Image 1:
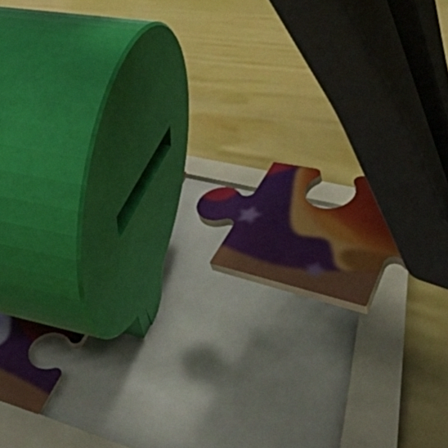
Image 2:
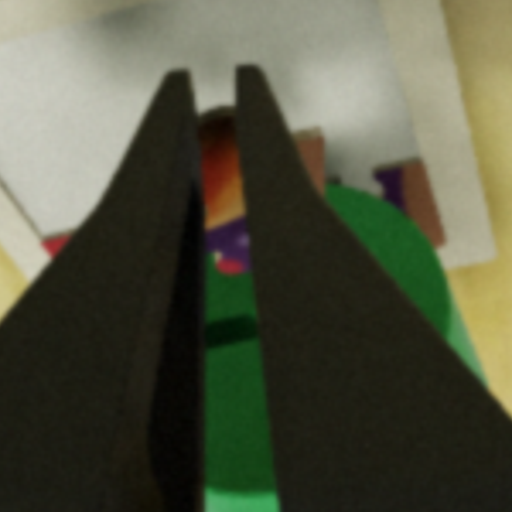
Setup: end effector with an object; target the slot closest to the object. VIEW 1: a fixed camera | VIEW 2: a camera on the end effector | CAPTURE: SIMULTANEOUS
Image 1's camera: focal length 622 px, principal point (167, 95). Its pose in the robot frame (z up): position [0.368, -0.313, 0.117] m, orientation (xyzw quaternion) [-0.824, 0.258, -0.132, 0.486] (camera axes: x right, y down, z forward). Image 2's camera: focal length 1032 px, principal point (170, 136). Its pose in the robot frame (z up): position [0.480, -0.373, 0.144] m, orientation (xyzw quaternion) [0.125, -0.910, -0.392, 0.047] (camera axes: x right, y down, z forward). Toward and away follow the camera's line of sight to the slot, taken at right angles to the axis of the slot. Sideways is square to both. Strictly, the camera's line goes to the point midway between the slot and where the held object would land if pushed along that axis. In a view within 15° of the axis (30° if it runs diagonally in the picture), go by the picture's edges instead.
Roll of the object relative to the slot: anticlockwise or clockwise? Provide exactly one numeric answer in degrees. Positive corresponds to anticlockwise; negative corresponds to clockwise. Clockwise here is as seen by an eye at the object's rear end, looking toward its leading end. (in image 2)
+8
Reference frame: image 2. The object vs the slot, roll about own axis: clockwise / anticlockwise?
Anticlockwise
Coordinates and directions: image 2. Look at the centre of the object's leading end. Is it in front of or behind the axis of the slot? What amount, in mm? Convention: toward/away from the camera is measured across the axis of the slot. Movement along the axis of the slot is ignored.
Behind, 4 mm
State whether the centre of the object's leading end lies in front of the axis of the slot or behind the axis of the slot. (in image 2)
Behind
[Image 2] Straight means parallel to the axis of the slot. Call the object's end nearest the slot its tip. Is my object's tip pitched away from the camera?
Yes.
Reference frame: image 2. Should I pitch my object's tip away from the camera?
No.
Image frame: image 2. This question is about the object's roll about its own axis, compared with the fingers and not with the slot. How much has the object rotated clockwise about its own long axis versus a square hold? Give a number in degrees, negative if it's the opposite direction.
-9
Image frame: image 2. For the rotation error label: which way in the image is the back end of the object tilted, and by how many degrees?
Right, 10°
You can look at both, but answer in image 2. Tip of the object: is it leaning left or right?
Left.
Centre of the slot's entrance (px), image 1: (146, 177)
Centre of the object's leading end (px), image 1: (200, 202)
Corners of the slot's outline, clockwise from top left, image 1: (170, 124), (171, 145), (118, 240), (116, 216)
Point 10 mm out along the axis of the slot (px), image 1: (192, 185)
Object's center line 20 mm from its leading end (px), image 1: (288, 221)
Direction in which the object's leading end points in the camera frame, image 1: [-0.81, -0.08, 0.58]
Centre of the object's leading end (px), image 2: (244, 267)
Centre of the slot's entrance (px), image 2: (269, 322)
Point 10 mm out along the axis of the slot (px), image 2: (250, 293)
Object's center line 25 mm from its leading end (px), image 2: (233, 200)
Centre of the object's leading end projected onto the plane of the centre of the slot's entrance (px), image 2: (265, 302)
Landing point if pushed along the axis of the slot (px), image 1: (148, 193)
